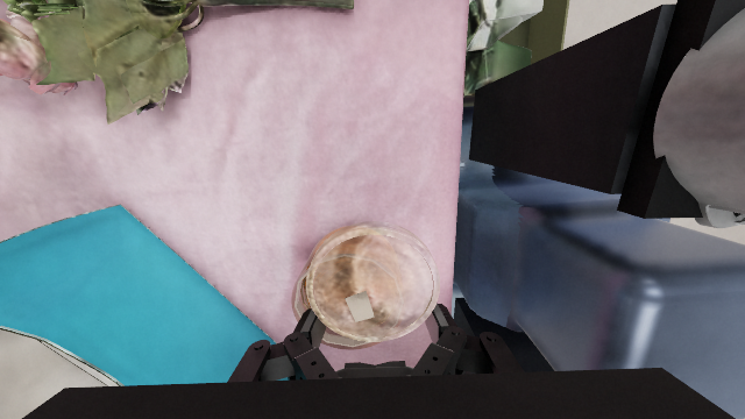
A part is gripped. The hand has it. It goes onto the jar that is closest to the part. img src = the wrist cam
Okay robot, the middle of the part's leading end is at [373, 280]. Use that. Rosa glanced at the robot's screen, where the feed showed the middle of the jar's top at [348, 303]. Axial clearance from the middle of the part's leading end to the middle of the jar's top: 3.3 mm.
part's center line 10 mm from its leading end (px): [373, 289]
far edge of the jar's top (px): [346, 346]
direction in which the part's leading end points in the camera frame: [-0.01, -0.30, 0.95]
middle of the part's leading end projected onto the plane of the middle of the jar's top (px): [373, 277]
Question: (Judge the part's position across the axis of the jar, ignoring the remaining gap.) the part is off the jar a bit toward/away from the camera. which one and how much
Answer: toward, 23.5 mm
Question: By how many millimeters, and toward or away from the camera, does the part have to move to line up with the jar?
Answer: 23.5 mm away from the camera.
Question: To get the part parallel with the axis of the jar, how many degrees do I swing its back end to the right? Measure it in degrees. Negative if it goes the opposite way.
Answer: -0.8
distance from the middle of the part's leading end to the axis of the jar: 28.4 mm
